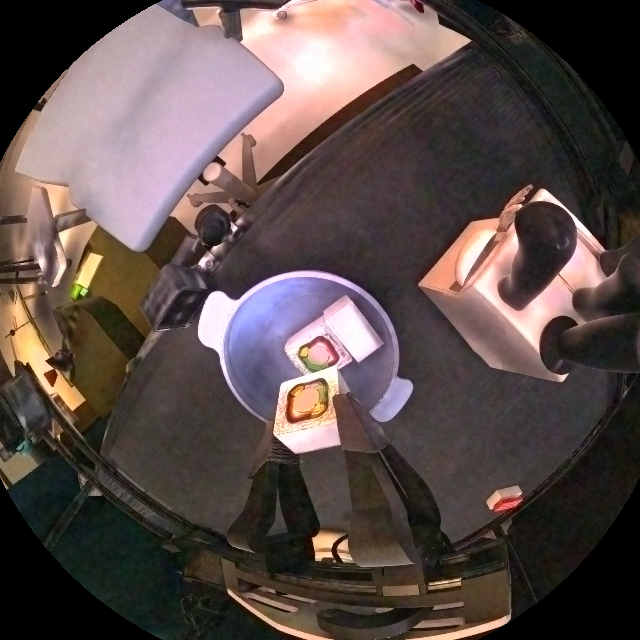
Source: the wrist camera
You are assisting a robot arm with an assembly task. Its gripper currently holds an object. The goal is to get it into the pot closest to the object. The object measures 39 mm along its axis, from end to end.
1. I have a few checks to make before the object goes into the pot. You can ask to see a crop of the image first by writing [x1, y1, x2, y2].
[130, 150, 480, 500]
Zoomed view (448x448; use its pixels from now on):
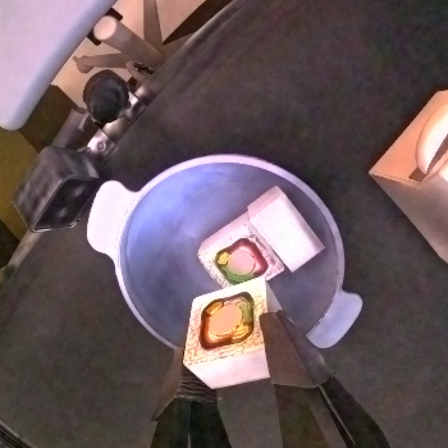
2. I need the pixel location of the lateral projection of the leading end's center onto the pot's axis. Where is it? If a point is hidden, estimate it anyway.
[226, 287]
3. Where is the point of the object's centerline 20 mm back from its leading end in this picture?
[237, 334]
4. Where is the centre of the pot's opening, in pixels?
[227, 277]
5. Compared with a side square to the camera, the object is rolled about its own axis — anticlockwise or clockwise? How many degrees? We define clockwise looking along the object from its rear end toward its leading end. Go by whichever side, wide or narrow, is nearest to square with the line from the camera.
26 deg anticlockwise
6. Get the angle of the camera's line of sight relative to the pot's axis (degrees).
28
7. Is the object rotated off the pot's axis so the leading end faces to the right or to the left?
left
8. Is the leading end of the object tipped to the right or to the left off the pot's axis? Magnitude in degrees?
2 deg left
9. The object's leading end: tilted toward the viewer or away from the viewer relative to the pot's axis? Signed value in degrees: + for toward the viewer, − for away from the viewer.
15
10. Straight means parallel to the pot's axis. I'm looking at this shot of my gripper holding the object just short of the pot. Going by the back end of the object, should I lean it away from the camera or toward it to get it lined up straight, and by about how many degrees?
Toward the camera, 15°
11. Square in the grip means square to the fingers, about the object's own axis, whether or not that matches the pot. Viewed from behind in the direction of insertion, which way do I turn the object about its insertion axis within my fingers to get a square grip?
Anticlockwise
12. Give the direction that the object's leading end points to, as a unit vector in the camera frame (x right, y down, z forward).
[0.00, -0.52, 0.85]
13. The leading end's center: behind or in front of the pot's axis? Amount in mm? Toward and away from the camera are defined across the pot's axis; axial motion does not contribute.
8 mm behind
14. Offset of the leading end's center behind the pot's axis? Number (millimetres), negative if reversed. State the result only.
8
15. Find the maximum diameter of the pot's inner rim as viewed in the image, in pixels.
218
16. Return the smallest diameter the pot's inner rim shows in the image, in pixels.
196
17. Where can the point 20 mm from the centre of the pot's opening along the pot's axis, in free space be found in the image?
[225, 297]
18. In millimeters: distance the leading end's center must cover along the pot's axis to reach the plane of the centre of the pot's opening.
10 mm
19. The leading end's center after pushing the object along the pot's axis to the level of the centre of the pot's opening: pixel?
[238, 291]
